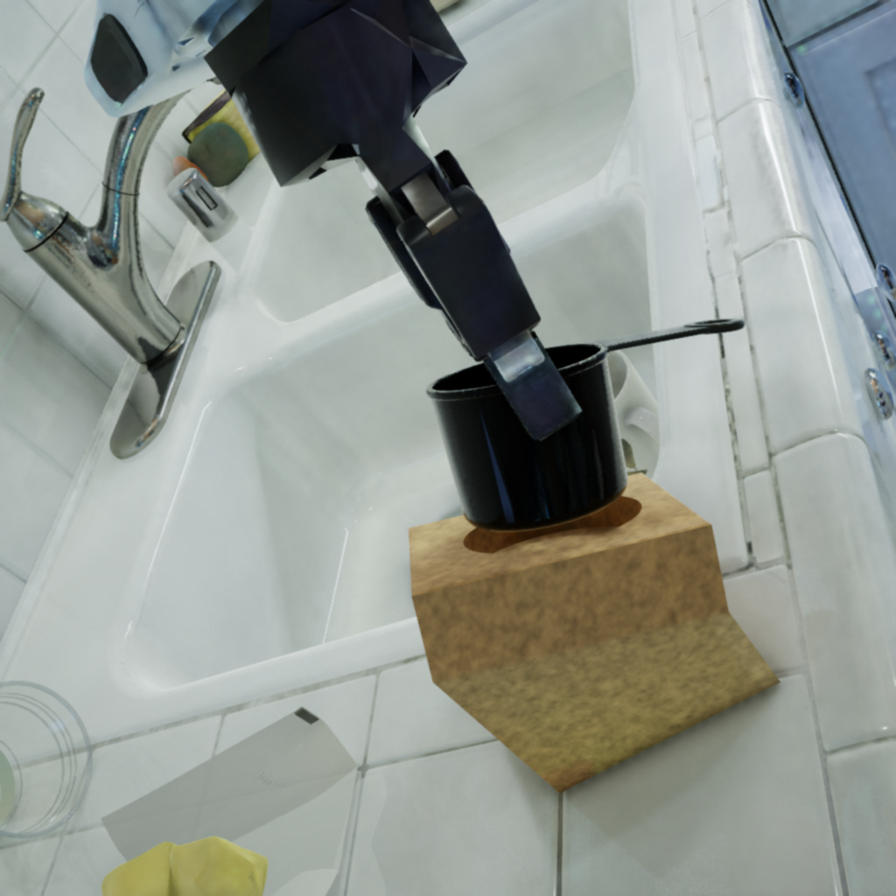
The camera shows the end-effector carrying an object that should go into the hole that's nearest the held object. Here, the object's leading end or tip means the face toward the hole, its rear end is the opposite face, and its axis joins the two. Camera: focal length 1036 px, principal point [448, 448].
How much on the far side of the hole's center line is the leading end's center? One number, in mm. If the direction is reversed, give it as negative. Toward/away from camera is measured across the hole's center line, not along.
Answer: -0.6
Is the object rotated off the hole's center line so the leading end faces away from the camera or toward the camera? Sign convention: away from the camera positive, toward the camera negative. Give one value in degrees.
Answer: +3
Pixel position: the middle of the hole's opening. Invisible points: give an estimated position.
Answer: [551, 522]
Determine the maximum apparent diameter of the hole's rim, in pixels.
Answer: 182 px
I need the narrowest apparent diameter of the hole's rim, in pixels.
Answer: 45 px
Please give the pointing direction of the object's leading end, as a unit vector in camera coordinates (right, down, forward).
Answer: [0.23, 0.95, 0.21]
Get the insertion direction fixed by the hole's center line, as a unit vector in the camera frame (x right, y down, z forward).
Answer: [0.23, 0.96, 0.16]
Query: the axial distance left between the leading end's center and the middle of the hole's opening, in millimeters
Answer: 8.0 mm
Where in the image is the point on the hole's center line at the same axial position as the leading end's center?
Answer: [547, 504]
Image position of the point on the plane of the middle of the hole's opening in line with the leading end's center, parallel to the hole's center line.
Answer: [551, 523]
